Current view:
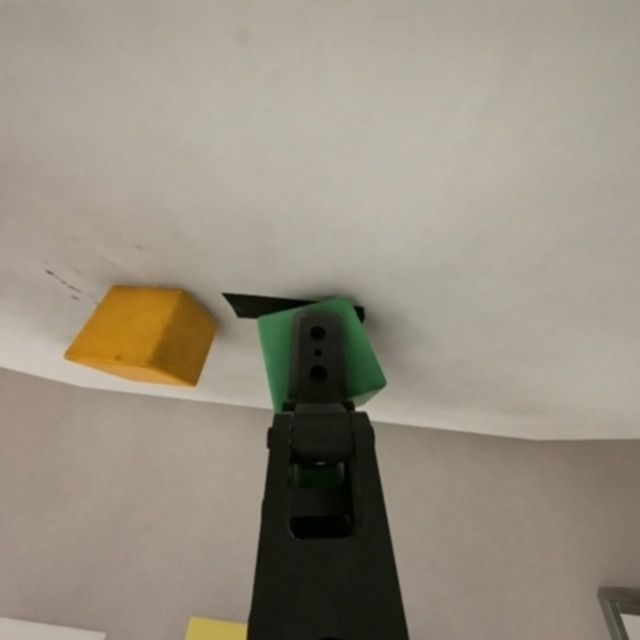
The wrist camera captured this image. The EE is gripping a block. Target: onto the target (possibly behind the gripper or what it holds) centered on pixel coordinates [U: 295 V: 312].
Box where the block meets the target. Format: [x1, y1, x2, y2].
[120, 130, 490, 500]
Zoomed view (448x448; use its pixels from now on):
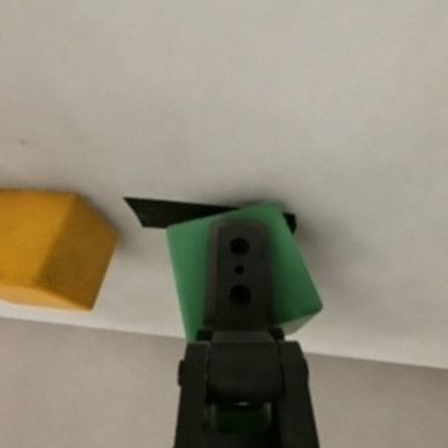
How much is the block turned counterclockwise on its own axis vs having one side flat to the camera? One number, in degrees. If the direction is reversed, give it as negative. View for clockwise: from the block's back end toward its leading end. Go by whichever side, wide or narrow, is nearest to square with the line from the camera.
-7
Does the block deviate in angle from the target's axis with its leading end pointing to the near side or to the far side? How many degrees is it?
4° to the far side
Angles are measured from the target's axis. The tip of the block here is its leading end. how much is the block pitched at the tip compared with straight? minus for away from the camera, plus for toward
-4°
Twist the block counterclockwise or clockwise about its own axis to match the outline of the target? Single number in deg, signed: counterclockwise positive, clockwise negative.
1
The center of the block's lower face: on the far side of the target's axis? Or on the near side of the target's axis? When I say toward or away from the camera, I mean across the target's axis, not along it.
Near side
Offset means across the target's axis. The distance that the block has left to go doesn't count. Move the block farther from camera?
Yes
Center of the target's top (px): (213, 221)
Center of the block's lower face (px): (223, 238)
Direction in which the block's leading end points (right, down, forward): [-0.29, -0.83, 0.47]
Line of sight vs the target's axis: 60°
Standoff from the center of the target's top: 12.6 mm
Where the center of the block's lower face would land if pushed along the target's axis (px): (227, 216)
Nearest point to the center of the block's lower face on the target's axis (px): (209, 242)
